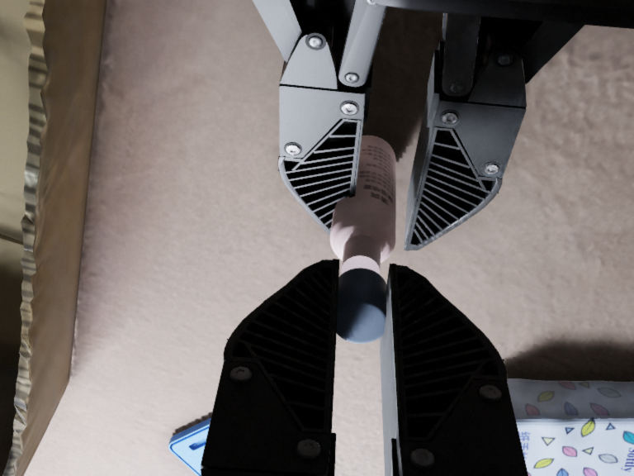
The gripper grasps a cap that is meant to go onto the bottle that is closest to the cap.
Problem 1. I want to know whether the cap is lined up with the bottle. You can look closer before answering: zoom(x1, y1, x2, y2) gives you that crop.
zoom(320, 210, 460, 350)
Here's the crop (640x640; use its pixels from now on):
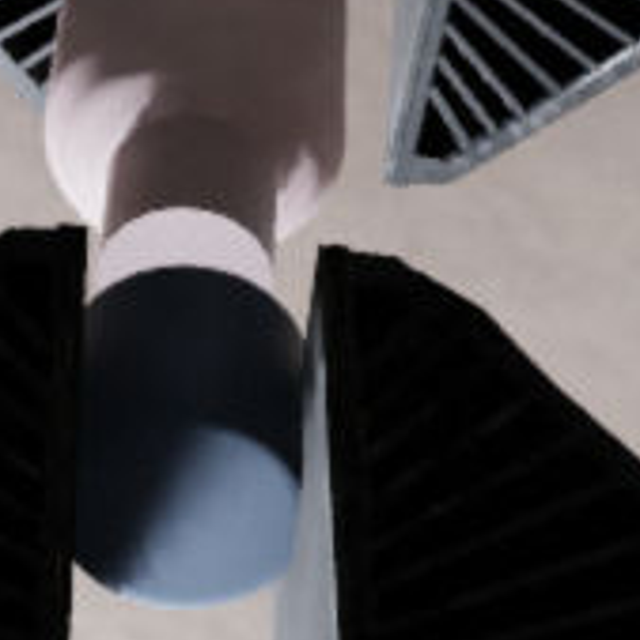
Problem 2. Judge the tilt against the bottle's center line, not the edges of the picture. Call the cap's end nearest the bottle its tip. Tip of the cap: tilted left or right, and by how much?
Left by 2°
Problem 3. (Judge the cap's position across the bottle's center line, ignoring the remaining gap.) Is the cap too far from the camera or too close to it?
Too close to the camera, by 4 mm.
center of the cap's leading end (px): x=184, y=360
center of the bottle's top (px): x=184, y=280
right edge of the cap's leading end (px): x=309, y=365
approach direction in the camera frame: [0.09, -0.55, 0.83]
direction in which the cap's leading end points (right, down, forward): [0.05, -0.54, 0.84]
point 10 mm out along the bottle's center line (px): x=178, y=374
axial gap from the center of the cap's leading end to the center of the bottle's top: 14 mm
